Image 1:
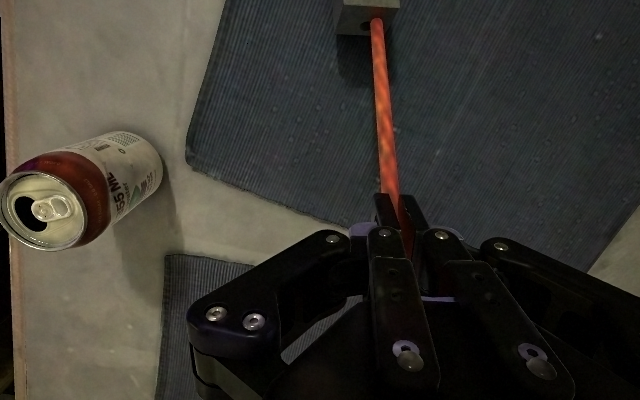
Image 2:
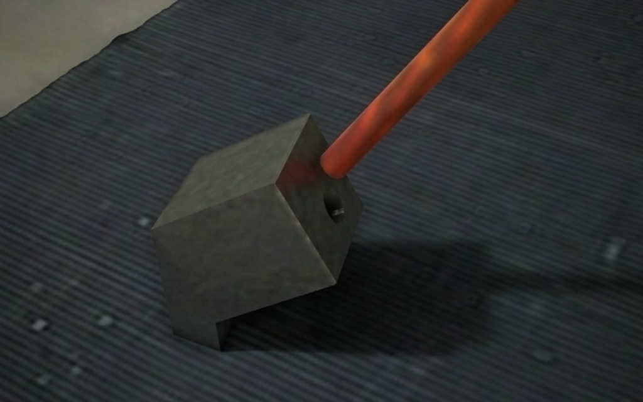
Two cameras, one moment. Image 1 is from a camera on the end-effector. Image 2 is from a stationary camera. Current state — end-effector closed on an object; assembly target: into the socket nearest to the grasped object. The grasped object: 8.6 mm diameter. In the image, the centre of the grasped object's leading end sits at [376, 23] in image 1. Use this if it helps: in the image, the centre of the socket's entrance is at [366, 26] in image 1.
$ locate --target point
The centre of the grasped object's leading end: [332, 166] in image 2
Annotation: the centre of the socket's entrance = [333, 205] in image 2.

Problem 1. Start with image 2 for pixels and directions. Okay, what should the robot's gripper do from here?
Swing the object's rear end 19° down in the image and 18° away from the camera, pivoting on its leading end. Move the object 10.4 mm down in the image. Then push it straight in.

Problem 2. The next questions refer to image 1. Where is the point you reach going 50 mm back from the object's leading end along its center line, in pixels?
[380, 67]

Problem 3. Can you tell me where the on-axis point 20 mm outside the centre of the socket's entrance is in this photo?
[368, 51]

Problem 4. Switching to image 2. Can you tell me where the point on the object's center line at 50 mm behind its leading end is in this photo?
[441, 54]

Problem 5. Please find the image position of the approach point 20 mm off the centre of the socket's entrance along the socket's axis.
[396, 182]

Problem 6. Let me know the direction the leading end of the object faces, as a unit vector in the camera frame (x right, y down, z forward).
[-0.53, 0.53, 0.66]

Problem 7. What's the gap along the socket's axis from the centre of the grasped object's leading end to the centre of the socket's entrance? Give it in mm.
3.9 mm

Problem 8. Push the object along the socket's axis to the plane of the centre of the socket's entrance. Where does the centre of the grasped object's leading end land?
[320, 170]

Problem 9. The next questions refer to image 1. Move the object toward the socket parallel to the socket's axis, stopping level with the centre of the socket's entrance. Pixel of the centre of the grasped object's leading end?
[376, 18]
